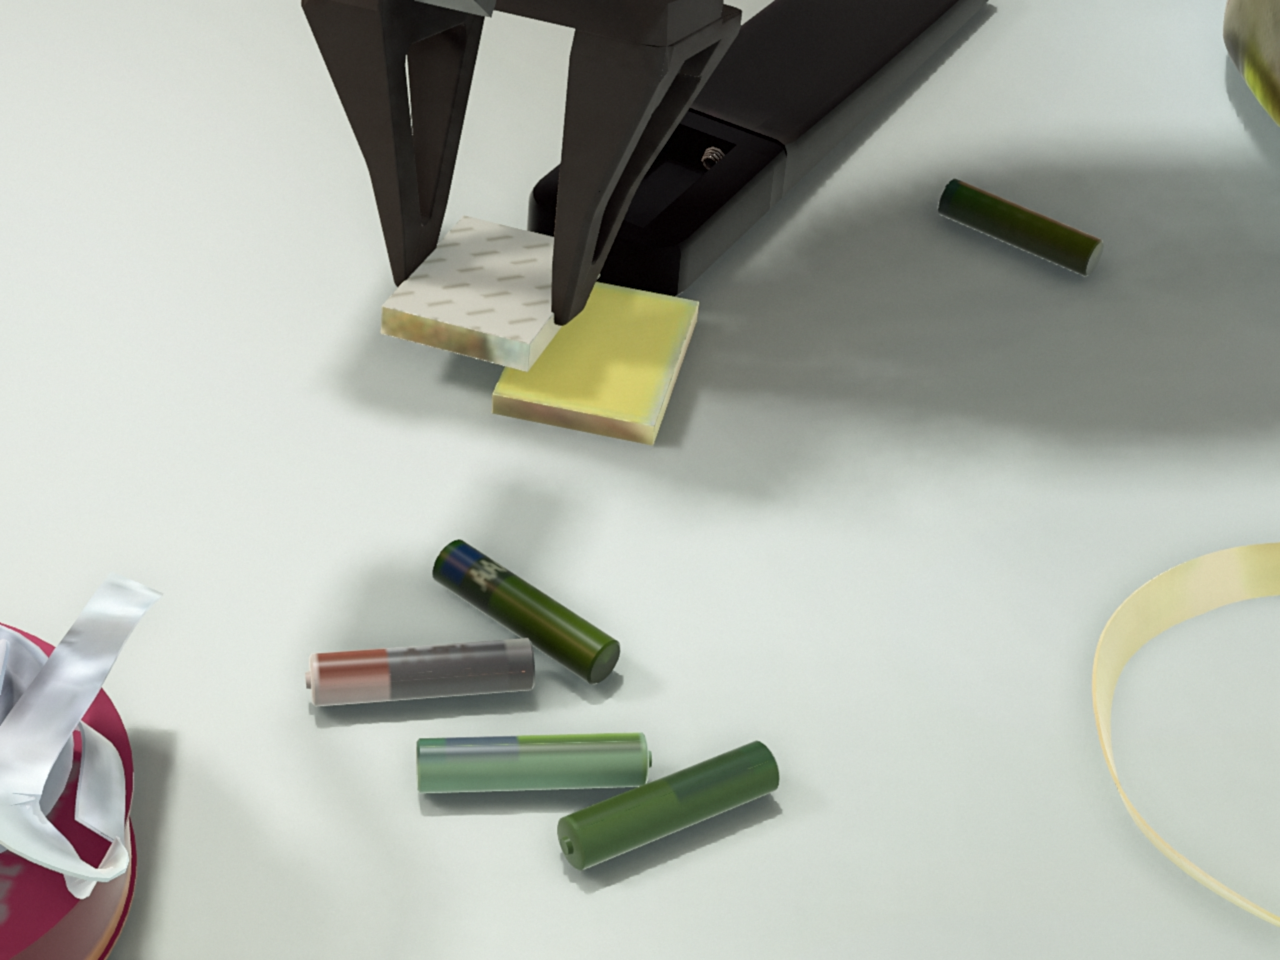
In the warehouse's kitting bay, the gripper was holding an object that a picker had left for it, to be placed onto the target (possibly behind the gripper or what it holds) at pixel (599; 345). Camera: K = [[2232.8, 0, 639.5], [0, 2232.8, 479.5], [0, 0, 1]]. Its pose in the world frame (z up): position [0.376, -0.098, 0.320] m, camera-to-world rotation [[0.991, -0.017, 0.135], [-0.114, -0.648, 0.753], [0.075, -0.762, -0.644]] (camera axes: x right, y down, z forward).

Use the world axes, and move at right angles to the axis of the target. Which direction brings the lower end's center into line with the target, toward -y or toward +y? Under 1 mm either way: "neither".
-y
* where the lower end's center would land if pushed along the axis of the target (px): (492, 316)
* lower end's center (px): (493, 304)
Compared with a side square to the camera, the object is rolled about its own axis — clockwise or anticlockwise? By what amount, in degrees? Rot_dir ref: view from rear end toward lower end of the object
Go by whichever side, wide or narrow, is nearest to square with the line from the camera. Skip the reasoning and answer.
19° clockwise
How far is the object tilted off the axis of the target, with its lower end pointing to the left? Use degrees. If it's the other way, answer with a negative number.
1
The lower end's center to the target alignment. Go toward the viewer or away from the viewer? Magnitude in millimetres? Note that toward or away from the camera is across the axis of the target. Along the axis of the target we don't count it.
8.8 mm toward
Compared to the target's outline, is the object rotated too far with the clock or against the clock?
with
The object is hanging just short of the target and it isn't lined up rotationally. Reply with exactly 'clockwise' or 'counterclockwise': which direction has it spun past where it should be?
clockwise
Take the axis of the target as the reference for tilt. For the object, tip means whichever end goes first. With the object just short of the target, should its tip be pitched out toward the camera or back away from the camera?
Back away from the camera
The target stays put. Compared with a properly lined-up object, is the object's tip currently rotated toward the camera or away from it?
The tip is rotated 6° toward the camera.
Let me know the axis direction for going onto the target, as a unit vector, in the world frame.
[0.00, 0.00, -1.00]
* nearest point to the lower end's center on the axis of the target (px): (600, 333)
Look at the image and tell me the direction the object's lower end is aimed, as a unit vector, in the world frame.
[-0.04, -0.10, -0.99]
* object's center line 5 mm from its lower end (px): (494, 285)
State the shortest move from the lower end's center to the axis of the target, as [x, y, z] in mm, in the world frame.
[24.2, -11.7, 0.0]
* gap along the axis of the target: 3.7 mm
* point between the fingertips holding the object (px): (488, 301)
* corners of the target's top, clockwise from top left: (547, 273), (699, 302), (656, 424), (493, 391)
